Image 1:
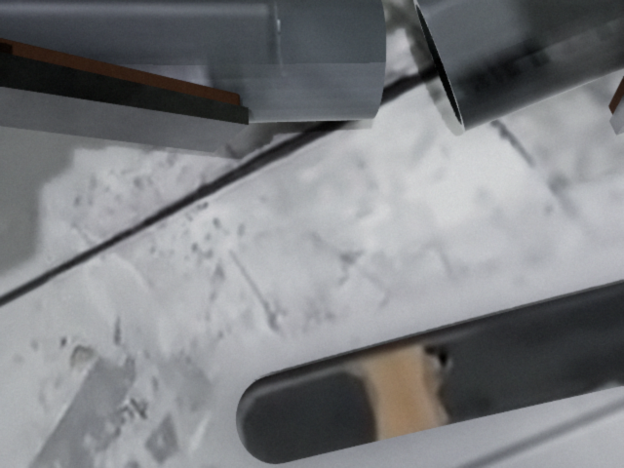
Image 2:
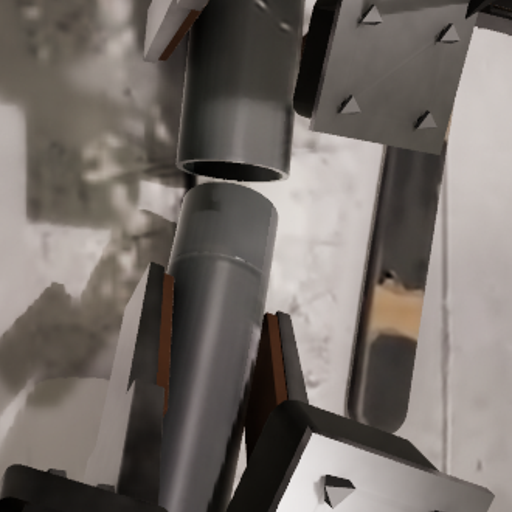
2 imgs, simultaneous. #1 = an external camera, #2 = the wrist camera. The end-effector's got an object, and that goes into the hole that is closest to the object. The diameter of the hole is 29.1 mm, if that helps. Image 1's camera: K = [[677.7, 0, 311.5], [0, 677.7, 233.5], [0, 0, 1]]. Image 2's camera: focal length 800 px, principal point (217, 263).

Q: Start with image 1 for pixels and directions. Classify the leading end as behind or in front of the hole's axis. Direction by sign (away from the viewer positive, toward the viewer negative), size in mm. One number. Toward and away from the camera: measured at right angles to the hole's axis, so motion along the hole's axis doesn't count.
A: -8.0

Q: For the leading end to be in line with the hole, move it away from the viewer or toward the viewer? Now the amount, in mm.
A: away, 8.0 mm

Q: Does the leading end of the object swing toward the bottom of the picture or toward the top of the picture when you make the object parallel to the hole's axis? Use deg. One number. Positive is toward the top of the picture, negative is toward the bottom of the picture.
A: 23

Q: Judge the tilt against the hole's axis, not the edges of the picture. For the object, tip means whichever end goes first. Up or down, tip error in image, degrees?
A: Down 23°

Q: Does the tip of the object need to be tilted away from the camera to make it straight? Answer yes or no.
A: no

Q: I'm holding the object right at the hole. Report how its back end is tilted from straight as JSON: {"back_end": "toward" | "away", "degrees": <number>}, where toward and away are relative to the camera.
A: {"back_end": "toward", "degrees": 15}

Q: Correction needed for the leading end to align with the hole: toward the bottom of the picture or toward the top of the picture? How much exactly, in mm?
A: down, 7.4 mm

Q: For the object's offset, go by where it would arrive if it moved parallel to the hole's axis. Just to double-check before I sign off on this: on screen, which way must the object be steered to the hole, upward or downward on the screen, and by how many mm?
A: Downward, 7.4 mm
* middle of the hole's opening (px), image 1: (440, 64)
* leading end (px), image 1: (372, 57)
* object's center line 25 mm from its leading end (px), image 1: (259, 56)
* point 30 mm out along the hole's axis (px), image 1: (321, 116)
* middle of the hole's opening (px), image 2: (232, 170)
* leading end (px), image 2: (230, 211)
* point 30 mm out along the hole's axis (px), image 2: (221, 273)
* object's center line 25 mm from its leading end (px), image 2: (212, 289)
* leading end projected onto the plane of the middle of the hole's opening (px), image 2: (235, 163)
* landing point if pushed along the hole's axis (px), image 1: (430, 32)
